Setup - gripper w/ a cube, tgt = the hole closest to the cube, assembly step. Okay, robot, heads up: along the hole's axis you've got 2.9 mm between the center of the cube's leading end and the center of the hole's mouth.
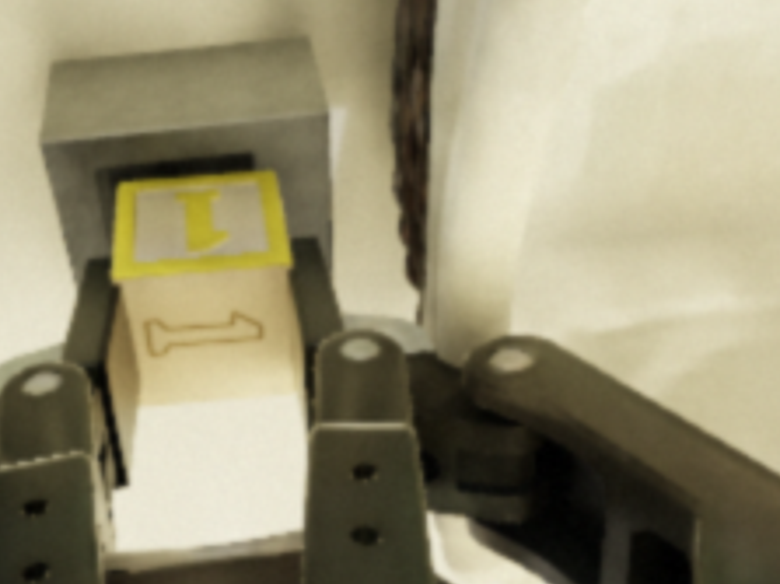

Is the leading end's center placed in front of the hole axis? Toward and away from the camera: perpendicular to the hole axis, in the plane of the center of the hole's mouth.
No
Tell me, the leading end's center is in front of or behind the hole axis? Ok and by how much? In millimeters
1.8 mm behind
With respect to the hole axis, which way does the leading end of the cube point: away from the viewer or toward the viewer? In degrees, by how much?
4.2 degrees away
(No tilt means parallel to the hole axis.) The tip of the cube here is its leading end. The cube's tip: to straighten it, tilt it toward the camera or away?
Toward, by 4.2°.
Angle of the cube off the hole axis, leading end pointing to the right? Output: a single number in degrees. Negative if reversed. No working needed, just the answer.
+1.0
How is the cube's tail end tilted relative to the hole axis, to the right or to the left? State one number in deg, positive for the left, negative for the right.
+1.0
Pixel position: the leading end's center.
(202, 239)
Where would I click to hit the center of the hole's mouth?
(183, 224)
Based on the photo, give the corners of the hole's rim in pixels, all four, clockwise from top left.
(92, 168), (256, 151), (266, 274), (118, 290)
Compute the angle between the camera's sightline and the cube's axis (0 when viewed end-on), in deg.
35.8
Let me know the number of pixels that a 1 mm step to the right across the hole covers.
5.0
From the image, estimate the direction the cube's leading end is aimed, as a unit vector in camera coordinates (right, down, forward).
[-0.08, -0.55, 0.83]
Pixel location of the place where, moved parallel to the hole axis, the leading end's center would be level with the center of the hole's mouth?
(201, 230)
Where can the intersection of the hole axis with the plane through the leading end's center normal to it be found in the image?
(184, 233)
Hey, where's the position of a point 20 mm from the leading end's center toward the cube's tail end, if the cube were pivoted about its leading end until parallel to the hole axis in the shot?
(207, 309)
